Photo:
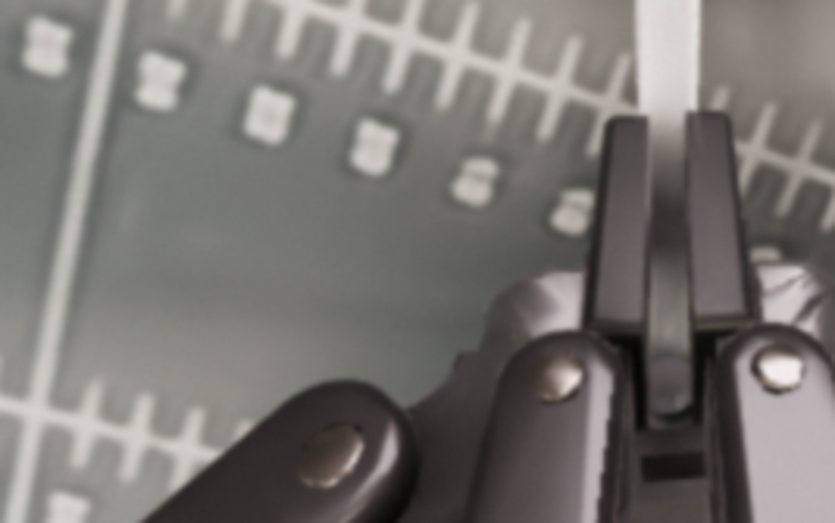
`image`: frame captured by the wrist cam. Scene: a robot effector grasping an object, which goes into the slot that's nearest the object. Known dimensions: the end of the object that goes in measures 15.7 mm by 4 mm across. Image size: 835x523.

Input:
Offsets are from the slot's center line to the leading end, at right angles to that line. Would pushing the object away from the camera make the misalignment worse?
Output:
Yes

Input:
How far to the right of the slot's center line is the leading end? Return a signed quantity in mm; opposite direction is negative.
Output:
-3.7

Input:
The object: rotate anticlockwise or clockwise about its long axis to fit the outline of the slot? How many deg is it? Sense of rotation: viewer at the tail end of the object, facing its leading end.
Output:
clockwise, 1 degree

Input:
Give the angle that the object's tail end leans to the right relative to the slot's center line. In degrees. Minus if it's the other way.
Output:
4

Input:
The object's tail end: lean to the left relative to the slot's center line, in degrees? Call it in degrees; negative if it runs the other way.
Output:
-4

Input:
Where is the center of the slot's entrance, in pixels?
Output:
(693, 464)

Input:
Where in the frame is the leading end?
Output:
(667, 421)

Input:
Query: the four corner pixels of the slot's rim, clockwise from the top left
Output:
(639, 456), (745, 447), (748, 473), (637, 483)

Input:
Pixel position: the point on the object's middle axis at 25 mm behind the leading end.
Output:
(667, 285)

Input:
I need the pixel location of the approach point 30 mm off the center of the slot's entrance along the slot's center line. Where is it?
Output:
(681, 291)

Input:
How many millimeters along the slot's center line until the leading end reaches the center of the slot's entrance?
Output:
1.8 mm

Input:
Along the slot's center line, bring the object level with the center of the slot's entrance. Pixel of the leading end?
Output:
(667, 430)

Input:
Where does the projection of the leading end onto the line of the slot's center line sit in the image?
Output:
(692, 455)
